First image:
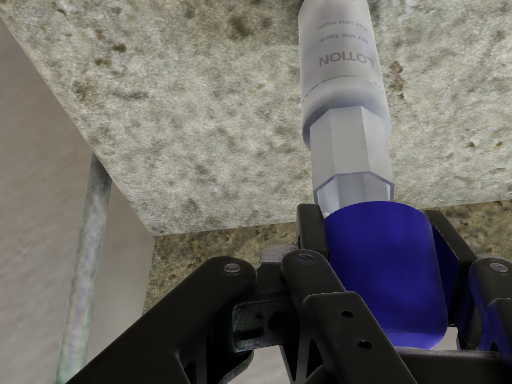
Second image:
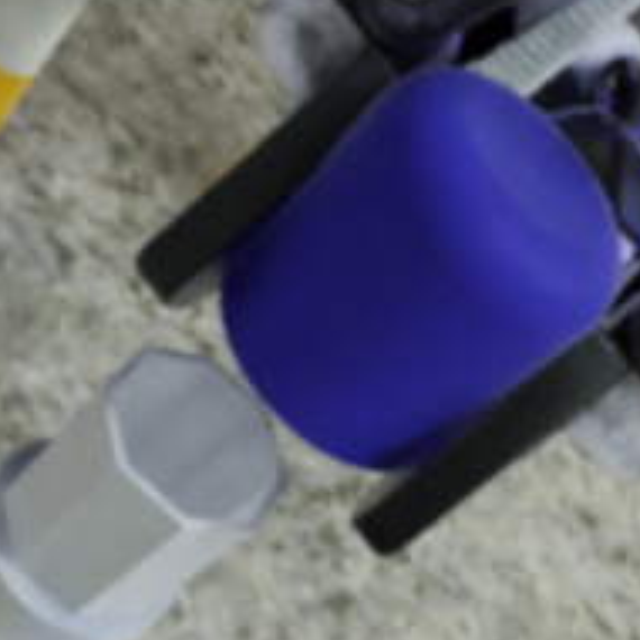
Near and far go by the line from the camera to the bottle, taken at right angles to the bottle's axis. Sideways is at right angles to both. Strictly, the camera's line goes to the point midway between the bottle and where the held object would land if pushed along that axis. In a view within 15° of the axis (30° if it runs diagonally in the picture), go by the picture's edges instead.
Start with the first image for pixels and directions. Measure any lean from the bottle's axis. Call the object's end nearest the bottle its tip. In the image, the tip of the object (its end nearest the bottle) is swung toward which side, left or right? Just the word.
right
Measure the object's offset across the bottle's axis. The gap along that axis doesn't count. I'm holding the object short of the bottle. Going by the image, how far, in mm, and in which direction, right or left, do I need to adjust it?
4.8 mm, left
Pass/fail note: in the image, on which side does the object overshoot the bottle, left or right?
Right
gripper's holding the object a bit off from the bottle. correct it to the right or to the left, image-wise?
to the left
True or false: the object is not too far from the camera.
True
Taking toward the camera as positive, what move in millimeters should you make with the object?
-7.2 mm
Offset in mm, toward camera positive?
7.2 mm
